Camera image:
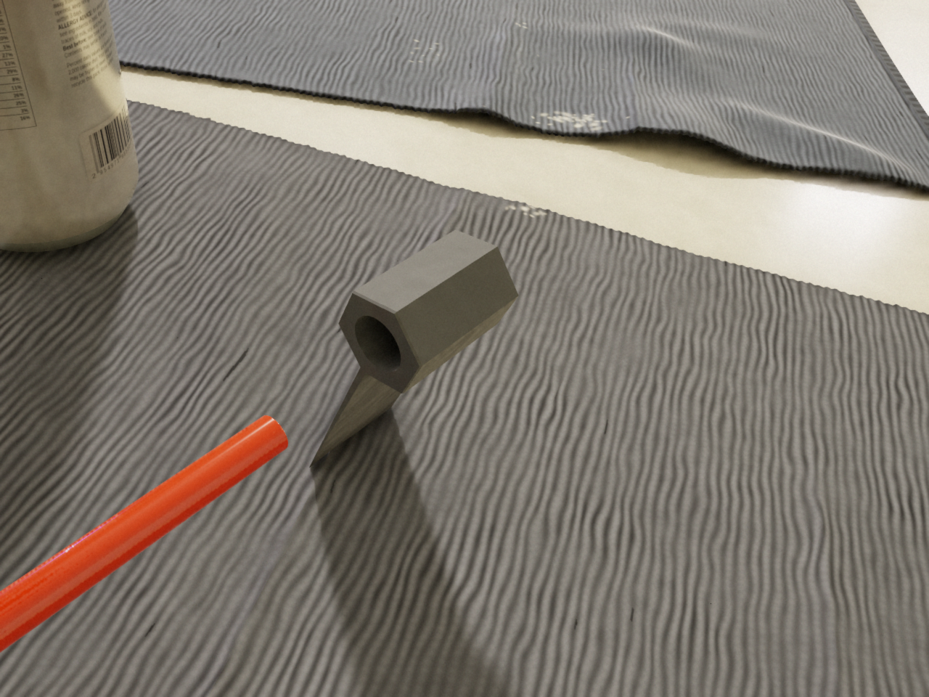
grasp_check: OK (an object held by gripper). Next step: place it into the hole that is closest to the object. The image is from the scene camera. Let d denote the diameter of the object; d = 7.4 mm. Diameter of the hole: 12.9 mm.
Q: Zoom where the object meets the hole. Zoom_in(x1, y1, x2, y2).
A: zoom_in(90, 180, 470, 560)
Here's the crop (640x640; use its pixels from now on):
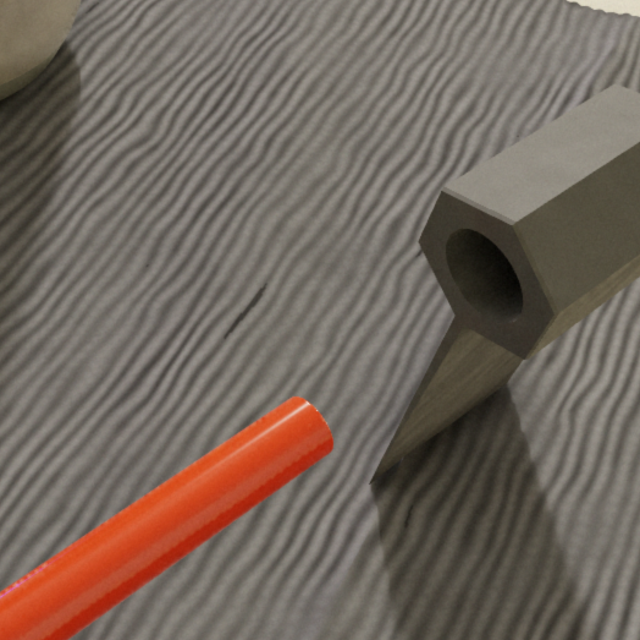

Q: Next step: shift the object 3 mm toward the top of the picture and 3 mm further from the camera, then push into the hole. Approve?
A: No. That move goes the wrong way. Shift the object 3 mm toward the top of the picture and 3 mm nearer to the camera. Then slide it straight in.

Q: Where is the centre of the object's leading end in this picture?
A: [311, 424]

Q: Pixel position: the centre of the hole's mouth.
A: [483, 276]

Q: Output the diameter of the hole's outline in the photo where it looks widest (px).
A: 108

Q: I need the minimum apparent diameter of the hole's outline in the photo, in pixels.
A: 57

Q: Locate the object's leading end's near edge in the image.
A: [323, 416]

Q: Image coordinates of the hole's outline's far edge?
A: [461, 292]

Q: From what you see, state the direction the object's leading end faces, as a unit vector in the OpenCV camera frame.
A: [0.64, -0.47, 0.61]

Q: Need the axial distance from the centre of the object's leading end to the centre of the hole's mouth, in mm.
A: 27

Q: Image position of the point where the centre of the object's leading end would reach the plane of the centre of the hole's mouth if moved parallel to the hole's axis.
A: [485, 304]
